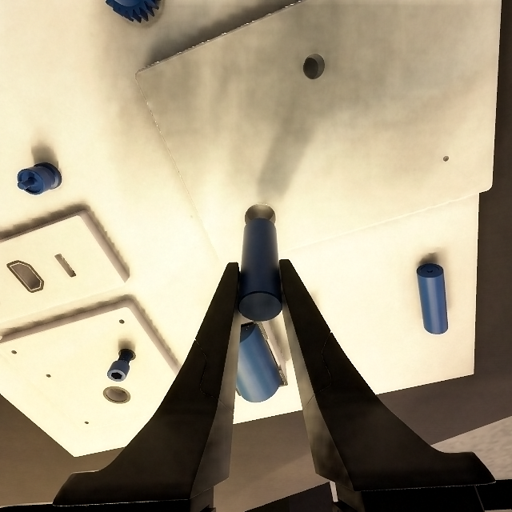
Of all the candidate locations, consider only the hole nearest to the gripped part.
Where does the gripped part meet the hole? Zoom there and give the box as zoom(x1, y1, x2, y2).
zoom(160, 170, 340, 350)
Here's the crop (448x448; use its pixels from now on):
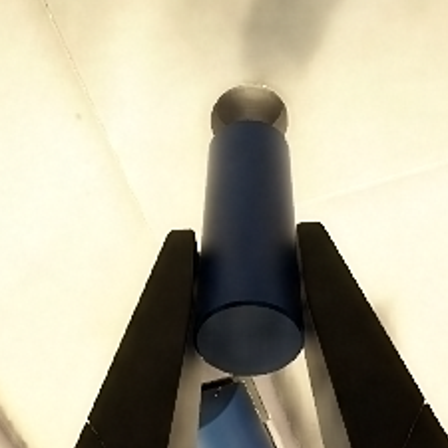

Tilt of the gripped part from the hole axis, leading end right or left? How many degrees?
right, 1.1 degrees

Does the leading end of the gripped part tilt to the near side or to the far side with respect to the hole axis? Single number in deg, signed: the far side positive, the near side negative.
-9.5

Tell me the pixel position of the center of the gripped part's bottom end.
(248, 153)

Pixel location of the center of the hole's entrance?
(249, 121)

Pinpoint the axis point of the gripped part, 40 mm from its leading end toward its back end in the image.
(248, 297)

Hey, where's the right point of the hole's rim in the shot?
(288, 119)

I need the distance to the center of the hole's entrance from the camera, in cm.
16.0 cm

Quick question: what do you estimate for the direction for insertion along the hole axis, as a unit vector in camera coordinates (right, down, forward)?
[0.00, -0.48, 0.88]

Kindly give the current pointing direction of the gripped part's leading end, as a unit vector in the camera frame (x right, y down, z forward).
[0.01, -0.62, 0.78]

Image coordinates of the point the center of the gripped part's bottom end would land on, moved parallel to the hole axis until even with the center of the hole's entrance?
(247, 120)
